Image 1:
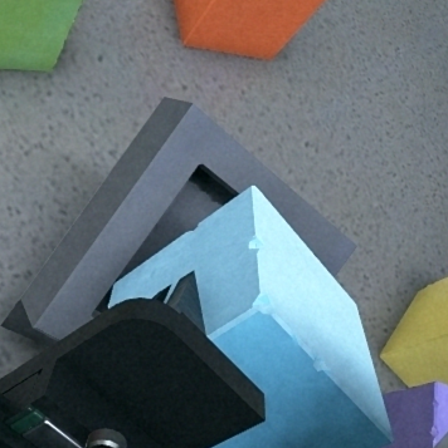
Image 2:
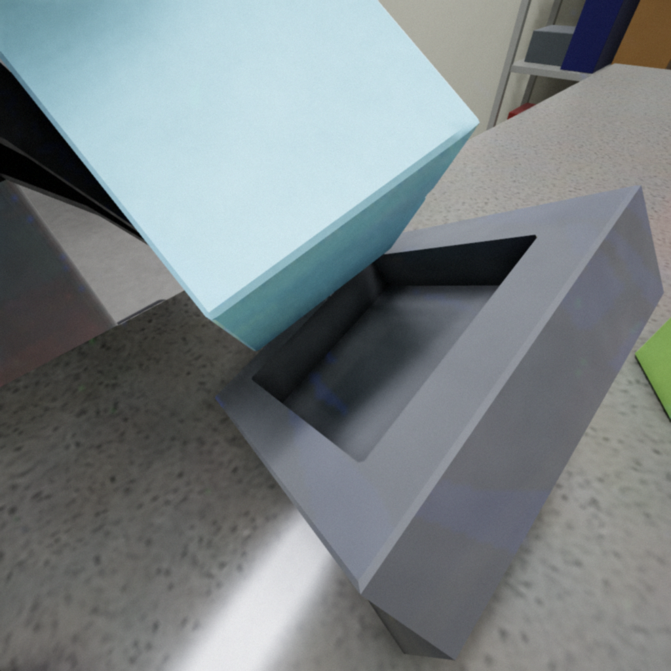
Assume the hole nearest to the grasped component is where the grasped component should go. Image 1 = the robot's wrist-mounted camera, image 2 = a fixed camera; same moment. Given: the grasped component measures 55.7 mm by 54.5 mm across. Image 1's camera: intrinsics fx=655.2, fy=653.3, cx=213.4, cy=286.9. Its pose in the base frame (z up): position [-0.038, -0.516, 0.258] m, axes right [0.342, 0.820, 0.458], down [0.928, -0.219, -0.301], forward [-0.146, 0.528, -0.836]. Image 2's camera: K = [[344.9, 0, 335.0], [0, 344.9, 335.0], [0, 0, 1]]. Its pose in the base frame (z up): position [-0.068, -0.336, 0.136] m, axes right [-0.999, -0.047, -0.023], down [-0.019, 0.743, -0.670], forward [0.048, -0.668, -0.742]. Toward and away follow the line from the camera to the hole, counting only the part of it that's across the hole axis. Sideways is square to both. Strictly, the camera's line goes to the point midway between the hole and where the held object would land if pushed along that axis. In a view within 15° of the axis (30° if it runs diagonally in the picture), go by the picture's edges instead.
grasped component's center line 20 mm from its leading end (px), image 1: [236, 333]
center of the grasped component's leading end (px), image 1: [235, 293]
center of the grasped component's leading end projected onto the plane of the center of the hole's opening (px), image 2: [373, 320]
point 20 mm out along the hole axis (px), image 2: [321, 258]
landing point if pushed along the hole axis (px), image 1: [215, 277]

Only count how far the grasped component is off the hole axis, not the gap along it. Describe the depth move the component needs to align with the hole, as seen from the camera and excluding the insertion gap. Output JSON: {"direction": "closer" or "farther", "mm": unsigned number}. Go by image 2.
{"direction": "farther", "mm": 2.3}

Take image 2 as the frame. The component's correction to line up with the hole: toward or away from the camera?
Away
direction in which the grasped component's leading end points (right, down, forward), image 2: [0.63, 0.78, -0.03]
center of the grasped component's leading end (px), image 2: [337, 269]

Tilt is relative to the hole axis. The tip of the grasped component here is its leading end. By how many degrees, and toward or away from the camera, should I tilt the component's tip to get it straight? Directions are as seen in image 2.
27 degrees, away from the camera.

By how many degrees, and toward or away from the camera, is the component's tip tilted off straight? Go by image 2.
27 degrees, toward the camera.
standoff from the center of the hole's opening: 16.3 mm
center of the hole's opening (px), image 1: [211, 284]
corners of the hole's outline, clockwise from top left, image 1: [200, 161], [318, 257], [220, 391], [90, 315]

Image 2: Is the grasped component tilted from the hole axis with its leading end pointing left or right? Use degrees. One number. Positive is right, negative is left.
3

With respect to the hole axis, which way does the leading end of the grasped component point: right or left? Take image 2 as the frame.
right
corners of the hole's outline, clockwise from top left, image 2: [369, 256], [539, 234], [360, 464], [250, 378]
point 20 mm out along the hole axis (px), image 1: [236, 305]

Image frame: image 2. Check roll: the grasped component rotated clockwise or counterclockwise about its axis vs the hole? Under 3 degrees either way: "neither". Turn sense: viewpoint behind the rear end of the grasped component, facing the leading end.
clockwise
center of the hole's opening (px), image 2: [366, 320]
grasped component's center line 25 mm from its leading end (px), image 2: [269, 187]
